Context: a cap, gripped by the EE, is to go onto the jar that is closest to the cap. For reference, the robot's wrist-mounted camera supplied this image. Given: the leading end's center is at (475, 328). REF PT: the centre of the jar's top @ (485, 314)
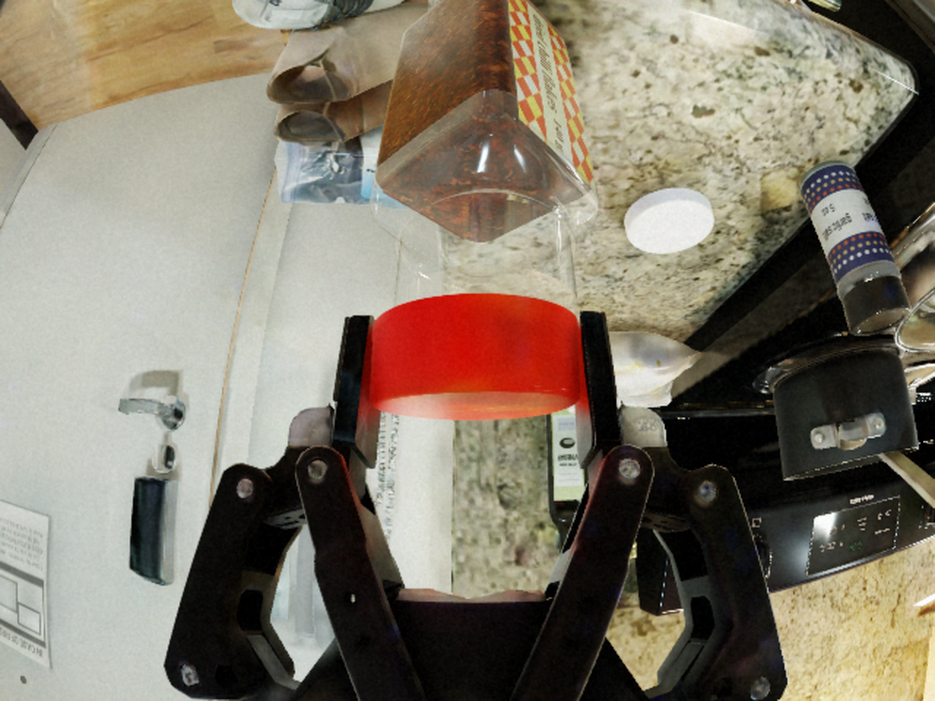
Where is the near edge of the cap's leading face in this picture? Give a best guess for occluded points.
(473, 289)

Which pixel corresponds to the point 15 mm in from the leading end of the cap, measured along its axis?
(475, 382)

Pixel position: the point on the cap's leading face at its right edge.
(576, 328)

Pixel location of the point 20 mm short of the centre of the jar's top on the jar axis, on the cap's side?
(486, 384)

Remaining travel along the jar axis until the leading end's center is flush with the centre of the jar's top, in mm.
3 mm

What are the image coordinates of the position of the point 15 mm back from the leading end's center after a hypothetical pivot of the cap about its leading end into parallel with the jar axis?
(475, 381)

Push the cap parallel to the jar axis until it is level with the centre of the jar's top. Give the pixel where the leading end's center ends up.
(475, 317)

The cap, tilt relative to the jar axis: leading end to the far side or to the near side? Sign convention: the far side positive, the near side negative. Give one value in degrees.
-6

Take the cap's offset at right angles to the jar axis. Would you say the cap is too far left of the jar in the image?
Yes

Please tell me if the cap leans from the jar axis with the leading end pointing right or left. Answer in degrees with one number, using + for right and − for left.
0

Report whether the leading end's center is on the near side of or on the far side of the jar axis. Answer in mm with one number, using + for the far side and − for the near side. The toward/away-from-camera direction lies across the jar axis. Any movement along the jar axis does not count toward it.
2

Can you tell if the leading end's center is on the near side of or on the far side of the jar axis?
far side

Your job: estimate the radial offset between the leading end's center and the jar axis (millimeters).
4
